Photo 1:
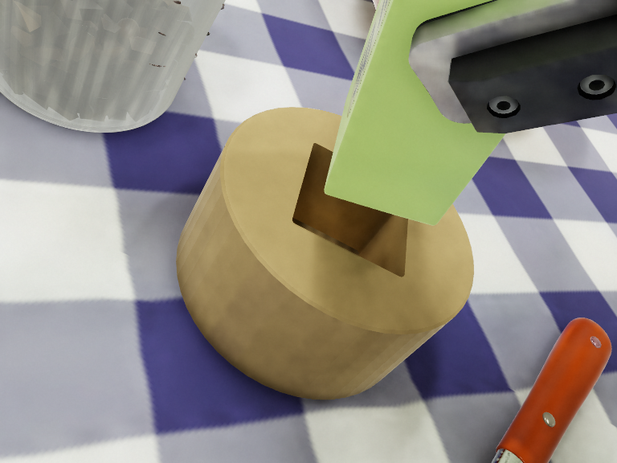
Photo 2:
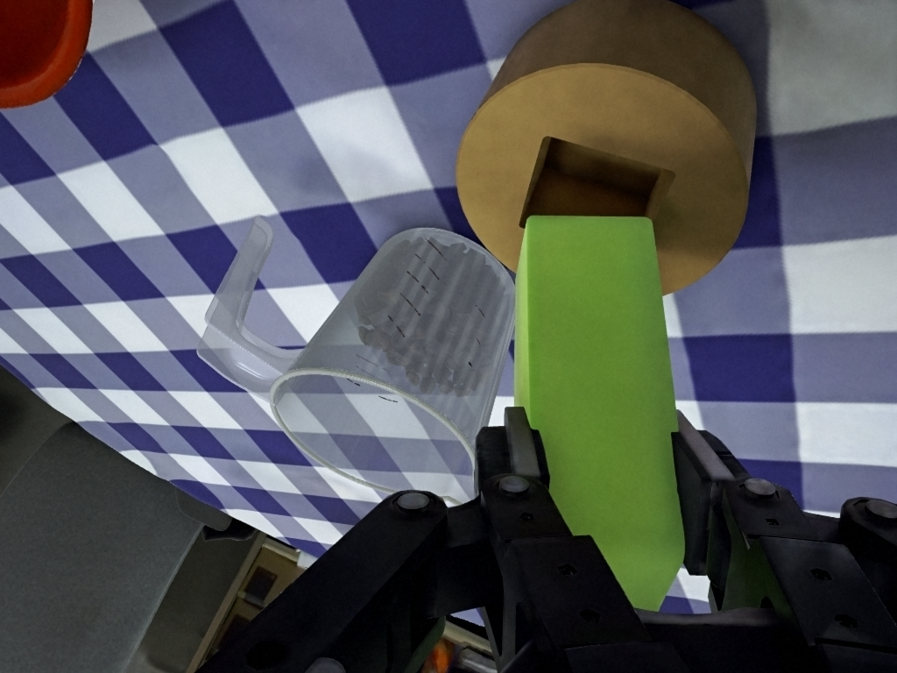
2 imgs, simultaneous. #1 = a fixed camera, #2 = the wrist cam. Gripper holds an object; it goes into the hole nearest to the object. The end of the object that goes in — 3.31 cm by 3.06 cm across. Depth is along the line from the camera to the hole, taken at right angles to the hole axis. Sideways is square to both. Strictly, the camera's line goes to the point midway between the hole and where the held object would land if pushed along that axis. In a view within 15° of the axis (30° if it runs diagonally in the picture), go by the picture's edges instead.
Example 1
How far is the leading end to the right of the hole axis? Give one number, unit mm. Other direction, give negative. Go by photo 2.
0.3
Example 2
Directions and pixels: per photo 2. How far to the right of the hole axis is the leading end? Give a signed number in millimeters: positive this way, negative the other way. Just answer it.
0.3
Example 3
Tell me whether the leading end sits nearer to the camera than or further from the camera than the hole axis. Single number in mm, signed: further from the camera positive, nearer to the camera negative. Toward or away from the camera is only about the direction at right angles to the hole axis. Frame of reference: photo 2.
0.5
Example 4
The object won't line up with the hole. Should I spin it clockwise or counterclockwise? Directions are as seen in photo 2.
Spin it 3.2° clockwise.
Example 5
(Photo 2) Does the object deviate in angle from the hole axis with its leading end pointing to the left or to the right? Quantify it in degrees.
Left, 18.3 degrees
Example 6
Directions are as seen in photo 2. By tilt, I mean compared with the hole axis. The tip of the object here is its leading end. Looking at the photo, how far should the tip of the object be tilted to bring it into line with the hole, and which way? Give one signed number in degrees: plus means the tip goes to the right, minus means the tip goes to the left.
18.3°
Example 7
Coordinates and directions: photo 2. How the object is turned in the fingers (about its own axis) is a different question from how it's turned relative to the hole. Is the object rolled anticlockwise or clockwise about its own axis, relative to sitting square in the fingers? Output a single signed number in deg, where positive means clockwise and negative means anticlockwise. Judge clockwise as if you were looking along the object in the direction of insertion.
0.4
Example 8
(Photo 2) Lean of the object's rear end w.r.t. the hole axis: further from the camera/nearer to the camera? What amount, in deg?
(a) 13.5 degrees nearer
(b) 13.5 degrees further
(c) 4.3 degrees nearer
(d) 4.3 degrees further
b
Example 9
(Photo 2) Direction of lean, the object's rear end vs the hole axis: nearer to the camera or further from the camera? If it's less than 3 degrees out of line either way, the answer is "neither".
Further
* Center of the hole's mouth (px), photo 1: (356, 206)
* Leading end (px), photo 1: (387, 165)
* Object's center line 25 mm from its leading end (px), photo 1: (415, 110)
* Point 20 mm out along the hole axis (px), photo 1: (392, 160)
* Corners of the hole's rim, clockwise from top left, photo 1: (313, 142), (410, 192), (404, 278), (290, 223)
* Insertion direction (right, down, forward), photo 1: [-0.44, 0.60, 0.67]
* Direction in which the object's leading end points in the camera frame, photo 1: [-0.16, 0.43, 0.89]
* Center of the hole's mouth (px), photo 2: (591, 201)
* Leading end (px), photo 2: (579, 243)
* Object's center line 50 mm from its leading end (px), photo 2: (590, 418)
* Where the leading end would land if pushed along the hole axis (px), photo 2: (592, 203)
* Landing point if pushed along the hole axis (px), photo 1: (355, 206)
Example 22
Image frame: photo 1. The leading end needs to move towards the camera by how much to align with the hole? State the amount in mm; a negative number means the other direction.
-0.5
